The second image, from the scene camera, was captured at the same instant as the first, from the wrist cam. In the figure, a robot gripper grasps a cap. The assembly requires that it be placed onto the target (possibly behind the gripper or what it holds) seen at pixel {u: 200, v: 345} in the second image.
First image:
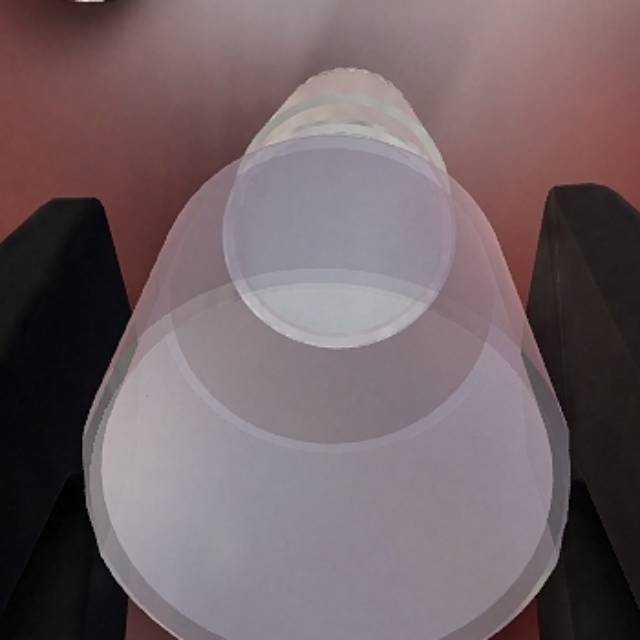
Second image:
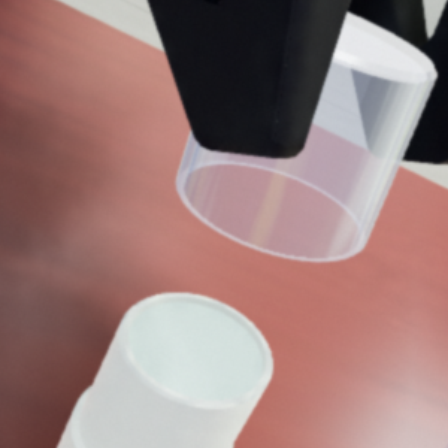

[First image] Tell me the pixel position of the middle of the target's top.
x=337, y=238

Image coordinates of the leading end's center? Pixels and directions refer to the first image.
x=328, y=305

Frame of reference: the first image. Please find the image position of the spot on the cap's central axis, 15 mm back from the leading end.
x=324, y=409

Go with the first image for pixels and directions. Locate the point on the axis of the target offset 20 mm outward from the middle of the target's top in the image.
x=333, y=288

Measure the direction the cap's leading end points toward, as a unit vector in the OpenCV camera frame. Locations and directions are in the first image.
[0.10, -0.43, 0.89]

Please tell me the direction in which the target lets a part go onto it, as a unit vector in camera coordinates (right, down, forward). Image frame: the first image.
[0.12, -0.29, 0.95]

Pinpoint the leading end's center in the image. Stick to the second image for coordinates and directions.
x=275, y=208

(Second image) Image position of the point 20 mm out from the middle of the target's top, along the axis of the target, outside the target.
x=253, y=242

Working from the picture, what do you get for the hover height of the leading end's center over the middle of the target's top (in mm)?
26

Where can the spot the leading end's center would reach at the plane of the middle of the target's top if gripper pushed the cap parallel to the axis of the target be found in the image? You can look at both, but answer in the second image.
x=203, y=346

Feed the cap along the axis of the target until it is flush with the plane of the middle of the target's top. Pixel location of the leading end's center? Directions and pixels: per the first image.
x=335, y=234

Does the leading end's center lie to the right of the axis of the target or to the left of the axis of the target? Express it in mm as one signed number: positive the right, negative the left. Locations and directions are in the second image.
0

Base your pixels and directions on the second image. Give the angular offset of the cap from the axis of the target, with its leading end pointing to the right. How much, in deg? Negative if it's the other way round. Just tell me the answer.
7

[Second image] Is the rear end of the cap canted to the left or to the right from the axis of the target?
Left

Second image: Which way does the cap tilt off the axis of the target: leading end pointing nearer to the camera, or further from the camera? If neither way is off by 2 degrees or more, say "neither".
Nearer

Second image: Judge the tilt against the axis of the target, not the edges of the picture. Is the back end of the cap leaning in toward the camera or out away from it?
away
